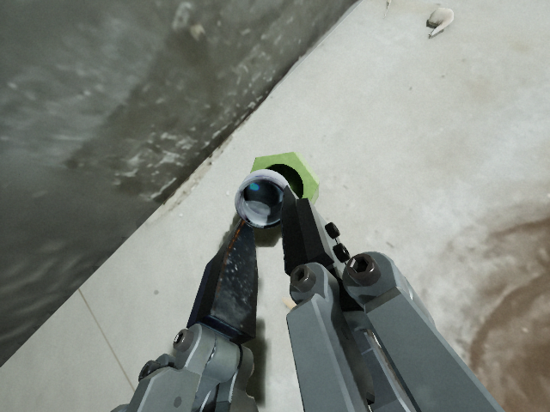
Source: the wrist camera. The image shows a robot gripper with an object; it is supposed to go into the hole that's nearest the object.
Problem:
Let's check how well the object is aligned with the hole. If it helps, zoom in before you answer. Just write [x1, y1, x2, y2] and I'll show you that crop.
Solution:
[230, 140, 340, 250]
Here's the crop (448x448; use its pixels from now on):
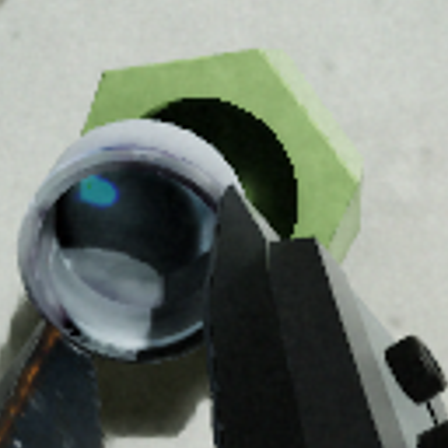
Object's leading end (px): [144, 220]
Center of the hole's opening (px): [198, 199]
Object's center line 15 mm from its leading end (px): [130, 264]
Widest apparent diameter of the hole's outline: 200 px
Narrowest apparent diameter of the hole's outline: 192 px
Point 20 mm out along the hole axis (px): [166, 225]
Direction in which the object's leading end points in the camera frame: [0.07, -0.43, 0.90]
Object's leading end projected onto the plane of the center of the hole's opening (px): [162, 206]
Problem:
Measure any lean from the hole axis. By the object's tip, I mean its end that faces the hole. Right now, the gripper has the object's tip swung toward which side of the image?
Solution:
Left
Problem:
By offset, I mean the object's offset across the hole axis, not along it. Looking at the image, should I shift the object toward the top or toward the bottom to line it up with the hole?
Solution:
Shift it toward the top of the image.
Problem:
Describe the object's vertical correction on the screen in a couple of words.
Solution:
Move it up
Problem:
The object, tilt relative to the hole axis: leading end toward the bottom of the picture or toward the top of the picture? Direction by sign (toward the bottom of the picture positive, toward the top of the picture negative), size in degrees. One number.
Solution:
-10.6
